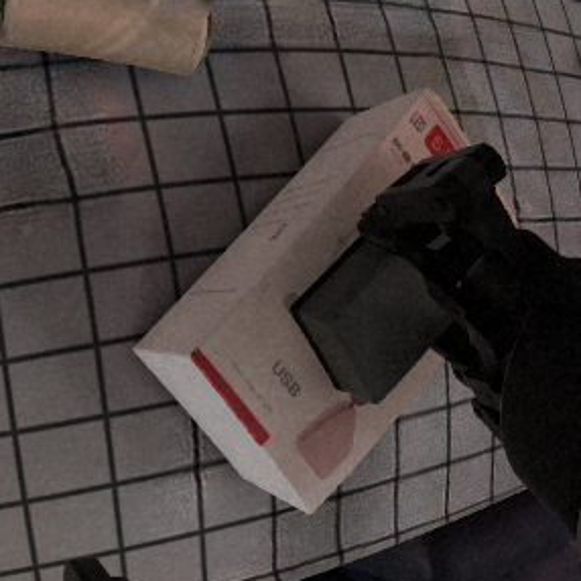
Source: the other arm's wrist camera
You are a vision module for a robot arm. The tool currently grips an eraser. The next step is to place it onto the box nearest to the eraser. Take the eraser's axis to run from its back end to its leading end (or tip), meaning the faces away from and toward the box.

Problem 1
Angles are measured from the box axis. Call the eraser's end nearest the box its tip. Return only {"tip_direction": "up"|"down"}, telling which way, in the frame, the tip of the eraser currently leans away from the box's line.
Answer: {"tip_direction": "up"}

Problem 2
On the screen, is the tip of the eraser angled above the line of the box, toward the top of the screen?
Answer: Yes

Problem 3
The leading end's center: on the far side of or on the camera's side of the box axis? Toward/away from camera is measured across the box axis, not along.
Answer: camera's side

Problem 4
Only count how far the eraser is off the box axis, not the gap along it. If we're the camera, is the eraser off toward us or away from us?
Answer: toward us

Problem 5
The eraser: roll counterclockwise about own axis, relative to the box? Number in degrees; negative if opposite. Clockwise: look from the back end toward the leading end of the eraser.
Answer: -2

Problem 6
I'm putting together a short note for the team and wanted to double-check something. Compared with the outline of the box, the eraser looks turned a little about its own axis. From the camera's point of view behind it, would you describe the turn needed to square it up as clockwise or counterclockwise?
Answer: Counterclockwise

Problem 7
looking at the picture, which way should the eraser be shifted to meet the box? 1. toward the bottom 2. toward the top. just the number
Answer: 1

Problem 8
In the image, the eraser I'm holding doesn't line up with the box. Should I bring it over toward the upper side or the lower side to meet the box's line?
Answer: lower
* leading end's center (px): [388, 272]
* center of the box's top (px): [390, 286]
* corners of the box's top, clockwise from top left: [430, 80], [527, 237], [313, 519], [185, 359]
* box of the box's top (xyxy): [185, 80, 527, 519]
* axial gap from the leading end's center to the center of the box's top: 8 mm
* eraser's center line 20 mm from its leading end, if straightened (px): [416, 270]
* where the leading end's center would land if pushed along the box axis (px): [378, 272]
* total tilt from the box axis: 8 deg
